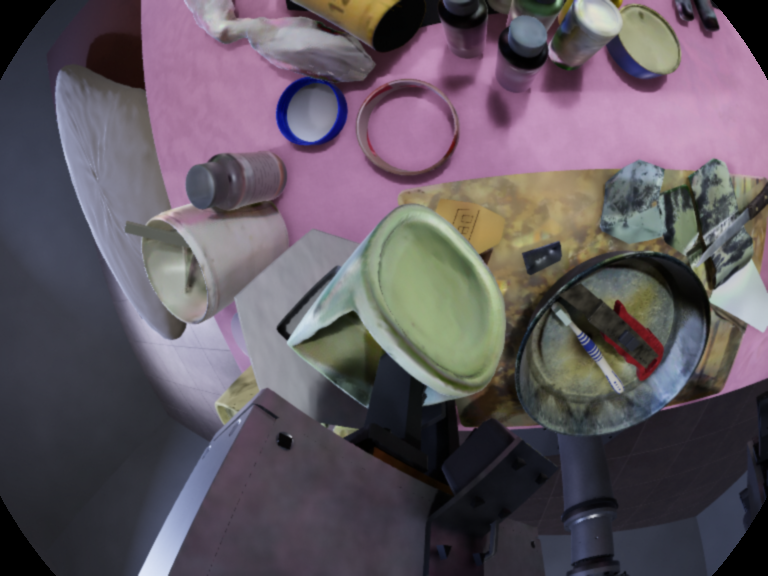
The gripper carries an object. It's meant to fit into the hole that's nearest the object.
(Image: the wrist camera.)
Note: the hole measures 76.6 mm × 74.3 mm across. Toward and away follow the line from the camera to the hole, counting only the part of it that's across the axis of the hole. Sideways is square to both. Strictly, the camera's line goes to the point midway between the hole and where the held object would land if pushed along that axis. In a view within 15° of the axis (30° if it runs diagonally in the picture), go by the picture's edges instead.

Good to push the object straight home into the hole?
No. Tilt the object's tail end 16° nearer to the camera, pivoting on its leading end. Roll it 5° clockwise, as seen from its tail end. Shift the object 11 mm toward the top of the picture and 8 mm further from the camera. Then slide it straight in.
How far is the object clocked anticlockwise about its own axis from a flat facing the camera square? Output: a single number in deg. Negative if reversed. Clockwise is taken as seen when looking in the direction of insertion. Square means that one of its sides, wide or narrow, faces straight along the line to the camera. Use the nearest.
27
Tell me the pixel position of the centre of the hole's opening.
(343, 327)
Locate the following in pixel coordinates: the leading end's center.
(352, 339)
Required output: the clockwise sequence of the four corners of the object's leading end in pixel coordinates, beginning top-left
(339, 271), (407, 334), (368, 410), (282, 342)
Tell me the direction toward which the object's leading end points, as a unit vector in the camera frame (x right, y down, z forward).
[-0.58, 0.37, 0.72]
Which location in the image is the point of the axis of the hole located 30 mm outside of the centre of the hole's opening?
(354, 319)
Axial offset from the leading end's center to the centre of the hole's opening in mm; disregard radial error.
Can't tell exactly at this size: probably 27 to 52 mm. A closer look would help.
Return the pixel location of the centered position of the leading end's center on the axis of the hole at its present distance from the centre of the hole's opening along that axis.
(354, 319)
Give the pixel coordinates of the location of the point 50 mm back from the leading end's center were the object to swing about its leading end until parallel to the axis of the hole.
(379, 325)
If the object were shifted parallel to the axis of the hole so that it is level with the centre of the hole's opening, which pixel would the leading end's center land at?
(341, 344)
